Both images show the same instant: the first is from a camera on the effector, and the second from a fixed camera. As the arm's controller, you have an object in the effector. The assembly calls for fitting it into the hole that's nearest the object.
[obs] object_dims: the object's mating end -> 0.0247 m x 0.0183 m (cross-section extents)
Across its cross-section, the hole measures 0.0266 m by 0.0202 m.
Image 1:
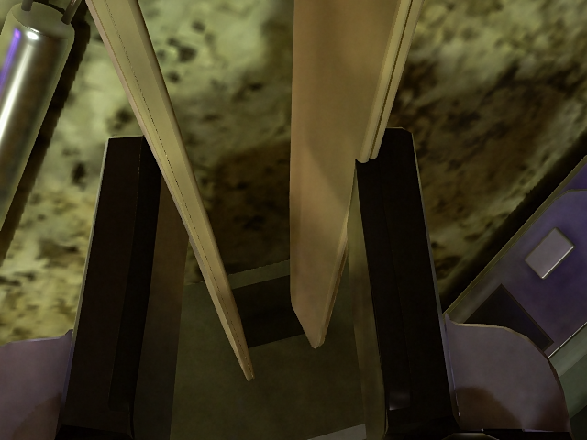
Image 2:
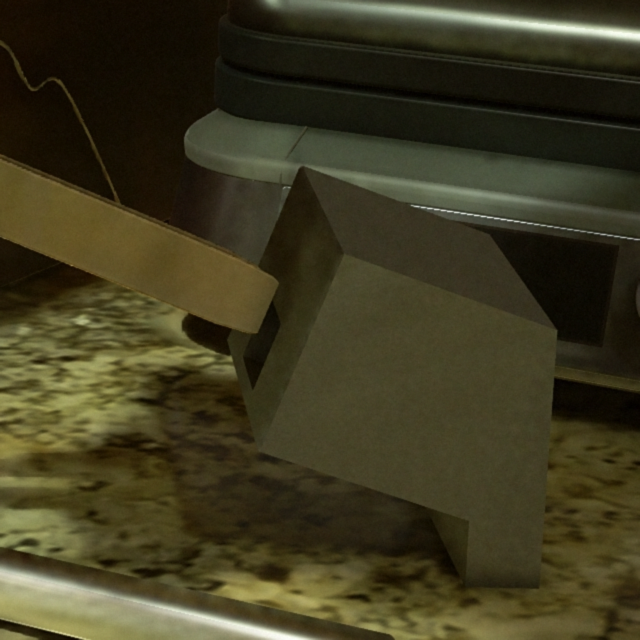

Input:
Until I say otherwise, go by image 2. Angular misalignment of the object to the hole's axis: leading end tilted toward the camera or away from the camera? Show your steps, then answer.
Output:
If it were straight, the object would be seen about 77° from end-on
It's seen about 75° from end-on
Its rear end leans 77 - 75 = 2° toward the camera, so its leading end points away from the camera
=> away

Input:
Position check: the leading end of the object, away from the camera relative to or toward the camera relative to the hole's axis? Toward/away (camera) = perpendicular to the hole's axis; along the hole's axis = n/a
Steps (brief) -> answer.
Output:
Image 2: leading end at [258, 300], hole at [261, 340]
Image 1: leading end at [273, 340], hole at [270, 310]
Let g be the gap along the axis, d the offset away from image 2's camera, and s the offset downward in image 2
s ≈ -10.0 mm
In image 2 it looks 4.2 mm out along the axis: 0.97 g + 0.23 d = 4.2
In image 1 it looks 0.6 mm across the axis (right is positive): 0.88 d - 0.47 s = 0.6
Solving: g = 5.4 mm, d = -4.7 mm
=> toward

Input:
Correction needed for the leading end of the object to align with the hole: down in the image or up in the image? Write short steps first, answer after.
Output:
Leading end at [258, 300], hole at [261, 340]
Gap along the axis ≈ 5.4 mm
Pushed straight in, it lands at [277, 307]
Its miss has a component of 36.9 px up in the image
Scale that way ≈ 3.67 px/mm
Offset = 36.9 / 3.67 = 10.1 mm
=> down

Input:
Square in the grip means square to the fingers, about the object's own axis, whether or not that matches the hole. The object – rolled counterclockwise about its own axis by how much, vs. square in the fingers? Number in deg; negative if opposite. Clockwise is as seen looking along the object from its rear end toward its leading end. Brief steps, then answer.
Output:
Across its leading end, its midline runs from [246, 327] to [270, 273]
Square in the fingers, that would run from [245, 323] to [271, 278]
So it's rolled about 25° counterclockwise
=> 25

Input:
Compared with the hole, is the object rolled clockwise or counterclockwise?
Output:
counterclockwise
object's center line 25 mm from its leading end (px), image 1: [272, 323]
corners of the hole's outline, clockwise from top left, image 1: [222, 291], [301, 271], [318, 329], [237, 351]
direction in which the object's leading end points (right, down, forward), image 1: [-0.01, 0.34, 0.94]
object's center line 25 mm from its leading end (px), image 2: [174, 266]
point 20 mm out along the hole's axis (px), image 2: [193, 317]
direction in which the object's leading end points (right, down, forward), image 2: [0.89, 0.37, 0.28]
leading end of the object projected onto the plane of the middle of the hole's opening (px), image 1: [273, 344]

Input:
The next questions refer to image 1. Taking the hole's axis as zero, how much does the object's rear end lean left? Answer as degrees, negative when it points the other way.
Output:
0

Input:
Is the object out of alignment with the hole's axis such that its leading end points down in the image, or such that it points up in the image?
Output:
up

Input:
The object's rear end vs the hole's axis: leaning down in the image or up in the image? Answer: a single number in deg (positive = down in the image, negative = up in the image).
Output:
4
